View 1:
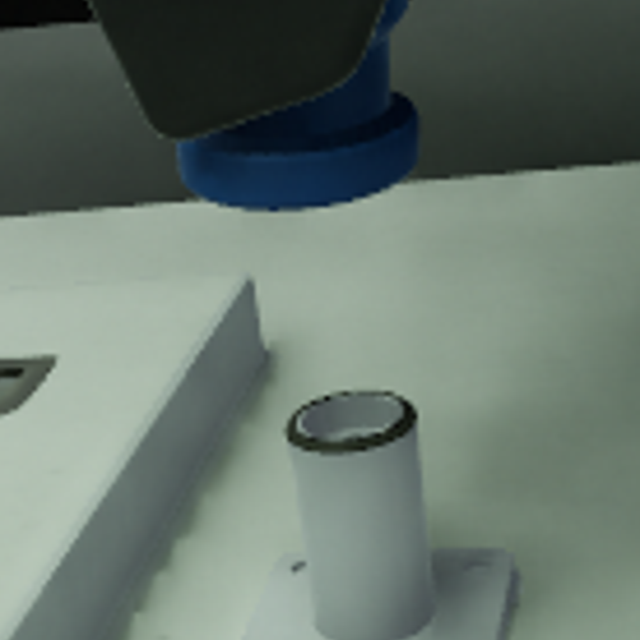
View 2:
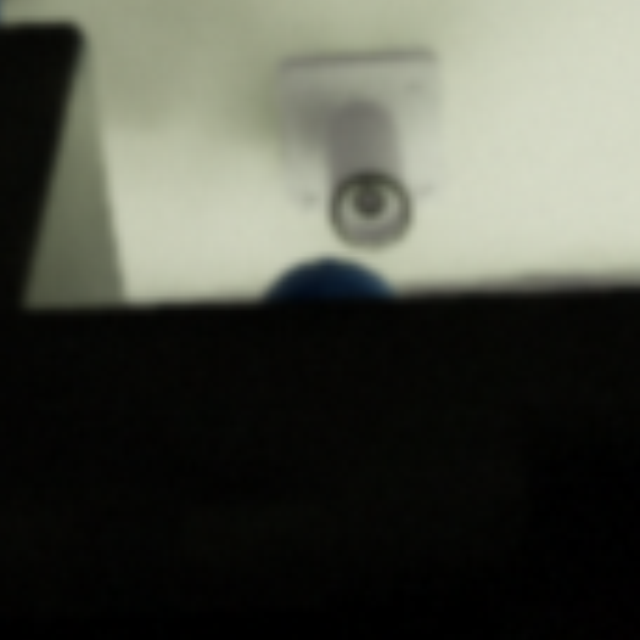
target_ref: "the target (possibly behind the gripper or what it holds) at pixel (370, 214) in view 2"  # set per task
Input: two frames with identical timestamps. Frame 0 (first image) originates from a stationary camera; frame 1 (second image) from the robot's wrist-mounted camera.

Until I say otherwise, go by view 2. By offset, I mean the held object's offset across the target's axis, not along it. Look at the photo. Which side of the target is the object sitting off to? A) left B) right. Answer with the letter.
A

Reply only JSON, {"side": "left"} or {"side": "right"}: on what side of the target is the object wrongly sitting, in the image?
{"side": "left"}

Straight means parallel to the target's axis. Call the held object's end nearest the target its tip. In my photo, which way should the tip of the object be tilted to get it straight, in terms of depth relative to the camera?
Toward the camera

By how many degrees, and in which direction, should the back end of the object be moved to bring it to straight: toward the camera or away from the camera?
5°, away from the camera

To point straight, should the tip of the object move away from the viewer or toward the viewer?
toward

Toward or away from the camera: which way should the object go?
Toward the camera

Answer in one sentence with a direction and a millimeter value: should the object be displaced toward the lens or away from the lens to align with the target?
It should be displaced 2.4 mm toward the lens.

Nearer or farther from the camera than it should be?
farther
